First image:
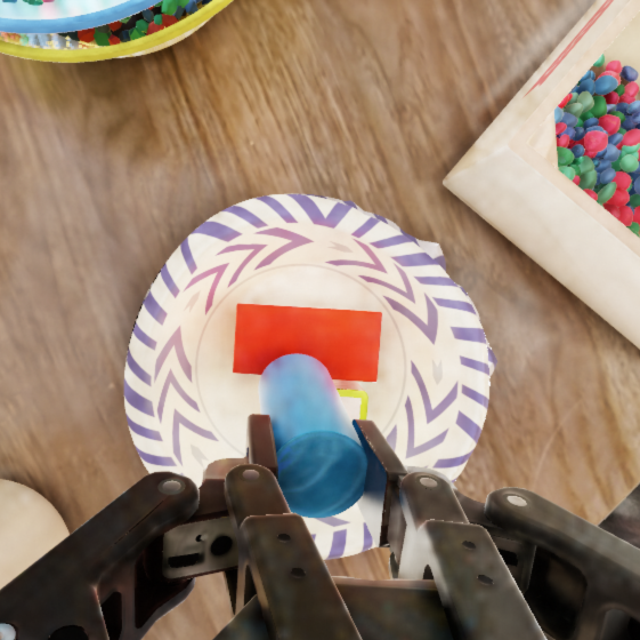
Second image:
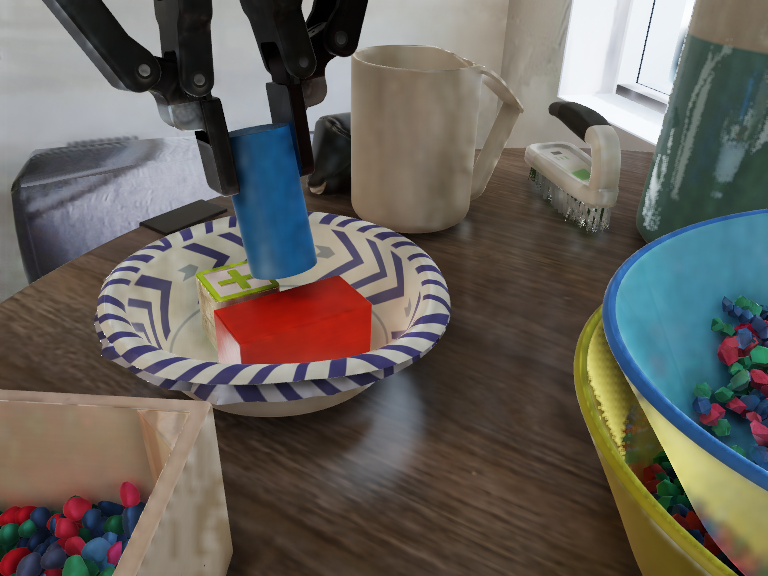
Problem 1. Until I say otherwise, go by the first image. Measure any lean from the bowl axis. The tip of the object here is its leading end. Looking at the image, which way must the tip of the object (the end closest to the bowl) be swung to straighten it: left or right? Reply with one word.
right

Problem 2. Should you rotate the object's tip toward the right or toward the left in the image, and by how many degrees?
Toward the right, 3.3°

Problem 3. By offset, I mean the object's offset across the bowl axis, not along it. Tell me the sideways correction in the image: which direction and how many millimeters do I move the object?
Right, 2.8 mm

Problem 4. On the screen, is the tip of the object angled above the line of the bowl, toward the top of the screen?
Yes

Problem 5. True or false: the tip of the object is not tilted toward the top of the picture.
False

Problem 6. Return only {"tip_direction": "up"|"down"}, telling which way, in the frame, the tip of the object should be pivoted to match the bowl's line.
{"tip_direction": "down"}
